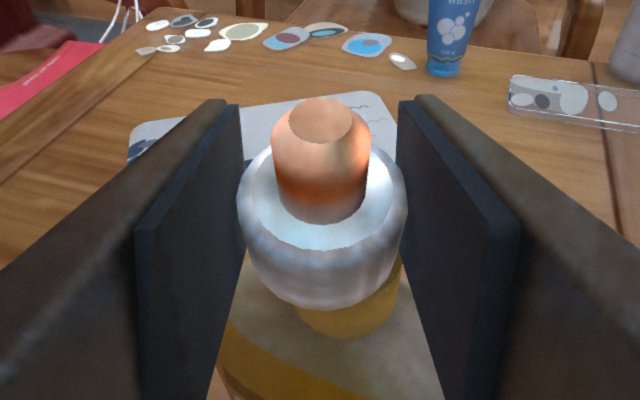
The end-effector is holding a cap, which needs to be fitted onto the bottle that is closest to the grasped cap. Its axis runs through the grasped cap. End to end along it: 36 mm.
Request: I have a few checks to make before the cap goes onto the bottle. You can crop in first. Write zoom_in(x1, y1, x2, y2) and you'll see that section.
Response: zoom_in(140, 0, 530, 390)
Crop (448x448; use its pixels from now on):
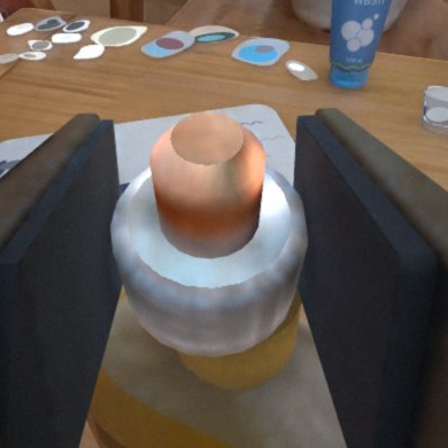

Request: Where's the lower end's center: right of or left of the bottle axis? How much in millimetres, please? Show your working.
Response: Lower end at (210, 275), bottle at (235, 288)
Gap along the axis ≈ 3.8 mm
Pushed straight on, it lands at (211, 288)
Its miss has a component of 24.3 px left
Scale that way ≈ 5.3 px/mm
Offset = 24.3 / 5.3 = 4.6 mm
=> Left, 4.6 mm

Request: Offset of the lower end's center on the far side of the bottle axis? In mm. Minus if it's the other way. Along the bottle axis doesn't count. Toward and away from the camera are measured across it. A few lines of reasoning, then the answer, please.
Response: Lower end at (210, 275), bottle at (235, 288)
Gap along the axis ≈ 3.8 mm
Pushed straight on, it lands at (211, 288)
Its miss has a component of 0.5 px closer to the camera
Scale that way ≈ 4.16 px/mm
Offset = 0.5 / 4.16 = 0.1 mm
=> -0.1

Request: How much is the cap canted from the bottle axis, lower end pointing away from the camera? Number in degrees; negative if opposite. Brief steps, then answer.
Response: If it were straight, the cap would be seen about 40° from end-on
It's seen about 29° from end-on
Its rear end leans 40 - 29 = 11° closer to the camera, so its lower end points farther from the camera
=> 11

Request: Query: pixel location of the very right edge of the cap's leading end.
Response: (295, 275)

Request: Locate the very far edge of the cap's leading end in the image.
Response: (211, 207)

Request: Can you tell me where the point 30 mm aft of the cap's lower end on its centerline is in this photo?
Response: (207, 168)

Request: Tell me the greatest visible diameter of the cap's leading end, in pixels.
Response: 169 px

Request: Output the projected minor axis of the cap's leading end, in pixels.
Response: 148 px

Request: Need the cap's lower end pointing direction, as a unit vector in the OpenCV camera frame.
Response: [0.02, 0.56, 0.83]

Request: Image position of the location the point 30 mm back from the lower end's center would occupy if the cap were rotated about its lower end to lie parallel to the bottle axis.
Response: (206, 140)

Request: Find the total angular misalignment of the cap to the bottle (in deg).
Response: 11°
